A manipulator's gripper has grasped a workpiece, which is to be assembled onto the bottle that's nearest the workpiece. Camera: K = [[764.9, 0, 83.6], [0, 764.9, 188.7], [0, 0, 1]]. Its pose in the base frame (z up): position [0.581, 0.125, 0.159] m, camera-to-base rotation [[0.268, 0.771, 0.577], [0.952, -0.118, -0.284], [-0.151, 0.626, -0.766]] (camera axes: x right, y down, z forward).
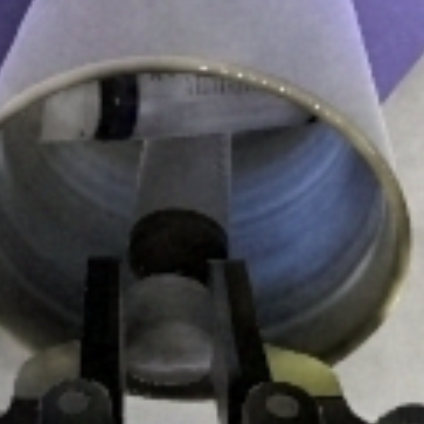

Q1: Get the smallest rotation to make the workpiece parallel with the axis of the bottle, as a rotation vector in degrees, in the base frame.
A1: [6, -2, 0]
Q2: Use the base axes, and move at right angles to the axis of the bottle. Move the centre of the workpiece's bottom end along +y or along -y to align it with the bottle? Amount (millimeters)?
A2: 1.6 mm +y
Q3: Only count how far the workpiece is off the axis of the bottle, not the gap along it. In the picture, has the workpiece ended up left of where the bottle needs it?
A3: Yes
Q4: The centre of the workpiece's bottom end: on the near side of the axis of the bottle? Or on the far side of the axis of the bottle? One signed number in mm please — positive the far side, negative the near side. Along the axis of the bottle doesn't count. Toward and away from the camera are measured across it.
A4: 0.8
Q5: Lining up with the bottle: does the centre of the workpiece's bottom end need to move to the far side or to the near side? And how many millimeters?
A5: 0.8 mm to the near side
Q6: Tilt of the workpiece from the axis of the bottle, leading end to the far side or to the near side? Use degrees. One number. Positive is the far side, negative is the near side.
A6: -0.4
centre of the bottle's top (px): (174, 289)
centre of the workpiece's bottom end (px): (166, 307)
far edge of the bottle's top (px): (172, 313)
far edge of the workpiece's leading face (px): (163, 338)
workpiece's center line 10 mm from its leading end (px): (168, 343)
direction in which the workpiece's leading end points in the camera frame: [0.04, -0.64, 0.77]
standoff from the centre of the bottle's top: 4.8 mm
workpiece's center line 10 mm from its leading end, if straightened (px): (163, 342)
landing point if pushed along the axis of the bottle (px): (168, 291)
